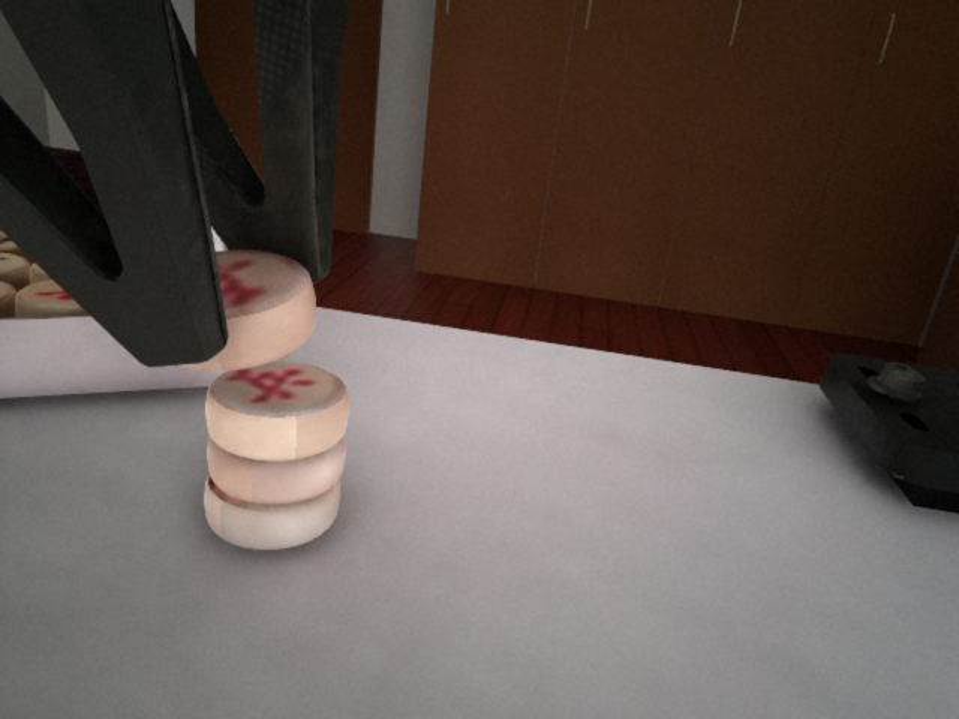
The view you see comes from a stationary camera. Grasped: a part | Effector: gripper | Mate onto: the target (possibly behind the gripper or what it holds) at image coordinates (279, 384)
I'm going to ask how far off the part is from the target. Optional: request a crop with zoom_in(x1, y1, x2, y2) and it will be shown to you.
zoom_in(0, 150, 490, 640)
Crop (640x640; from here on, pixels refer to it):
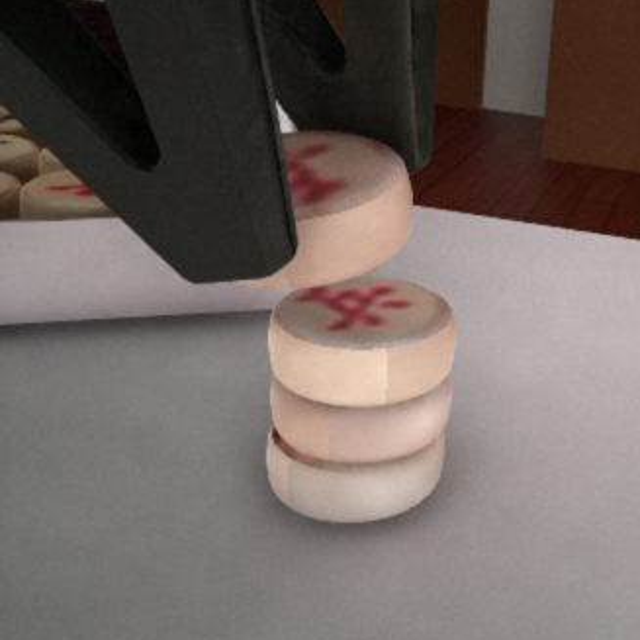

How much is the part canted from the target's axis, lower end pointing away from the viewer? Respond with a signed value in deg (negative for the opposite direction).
8

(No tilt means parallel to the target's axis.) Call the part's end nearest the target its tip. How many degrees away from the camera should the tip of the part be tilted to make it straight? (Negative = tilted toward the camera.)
-8°

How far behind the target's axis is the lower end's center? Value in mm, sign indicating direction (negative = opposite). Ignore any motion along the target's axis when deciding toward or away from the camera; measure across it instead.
-12.4

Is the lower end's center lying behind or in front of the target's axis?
in front

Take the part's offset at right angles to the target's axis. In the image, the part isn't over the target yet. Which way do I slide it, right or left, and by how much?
Right, 7.3 mm

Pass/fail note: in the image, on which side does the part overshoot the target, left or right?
Left

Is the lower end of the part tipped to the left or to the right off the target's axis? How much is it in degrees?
right, 7 degrees
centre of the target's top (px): (364, 306)
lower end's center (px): (308, 239)
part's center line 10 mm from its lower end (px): (296, 168)
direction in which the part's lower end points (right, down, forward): [-0.02, 0.85, 0.53]
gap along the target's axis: 15.2 mm
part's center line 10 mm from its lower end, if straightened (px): (308, 163)
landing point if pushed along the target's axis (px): (310, 346)
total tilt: 11 degrees
